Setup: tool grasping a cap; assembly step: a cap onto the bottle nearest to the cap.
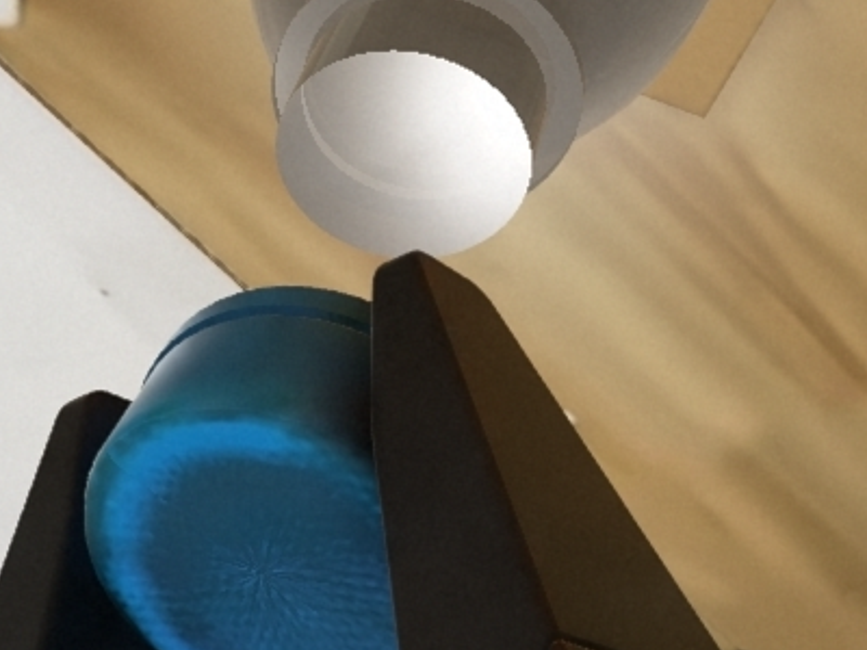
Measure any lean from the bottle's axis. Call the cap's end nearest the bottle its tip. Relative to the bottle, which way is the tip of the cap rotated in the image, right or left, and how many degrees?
Right, 7 degrees
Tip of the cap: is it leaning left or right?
Right.
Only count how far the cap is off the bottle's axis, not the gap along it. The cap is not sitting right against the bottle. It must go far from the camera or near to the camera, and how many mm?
Near to the camera, by 4.4 mm.
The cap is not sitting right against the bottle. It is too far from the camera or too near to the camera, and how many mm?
Too far from the camera, by 4.4 mm.
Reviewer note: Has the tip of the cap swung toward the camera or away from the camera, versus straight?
The tip has swung 9° away from the camera.
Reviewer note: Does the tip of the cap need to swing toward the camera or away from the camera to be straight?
The tip needs to swing 9° toward the camera.
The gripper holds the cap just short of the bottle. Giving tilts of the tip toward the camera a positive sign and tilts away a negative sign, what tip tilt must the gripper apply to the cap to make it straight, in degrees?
+9°
